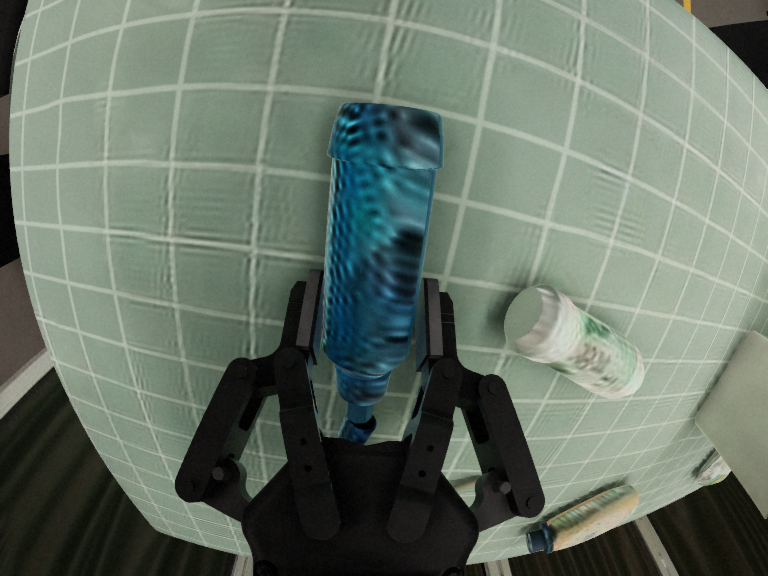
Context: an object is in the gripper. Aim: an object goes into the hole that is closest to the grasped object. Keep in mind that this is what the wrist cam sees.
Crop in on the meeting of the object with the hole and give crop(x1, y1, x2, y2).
crop(320, 340, 440, 460)
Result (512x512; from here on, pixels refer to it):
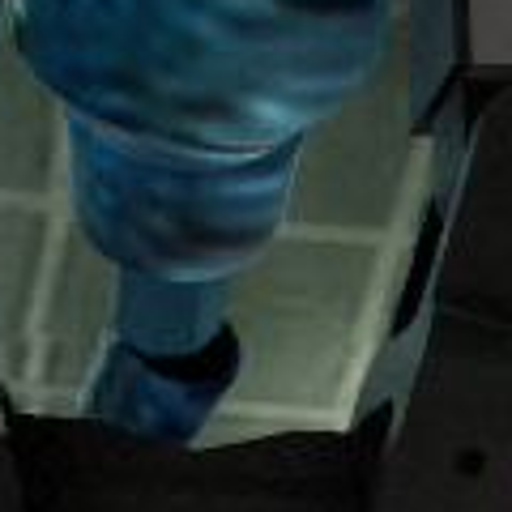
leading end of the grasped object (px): [166, 316]
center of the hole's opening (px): [179, 335]
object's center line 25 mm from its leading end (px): [178, 183]
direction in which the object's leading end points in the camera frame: [-0.11, 0.88, 0.47]
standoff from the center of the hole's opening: 3.1 mm
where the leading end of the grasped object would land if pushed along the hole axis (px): [158, 331]
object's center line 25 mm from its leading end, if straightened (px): [234, 182]
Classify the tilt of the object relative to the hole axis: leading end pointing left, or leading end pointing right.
right
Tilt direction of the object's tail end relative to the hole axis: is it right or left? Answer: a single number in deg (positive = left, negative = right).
+13.5
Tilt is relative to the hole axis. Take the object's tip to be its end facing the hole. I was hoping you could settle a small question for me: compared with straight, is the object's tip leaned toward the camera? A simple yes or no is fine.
No
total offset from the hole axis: 2.9 mm
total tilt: 16.2 deg
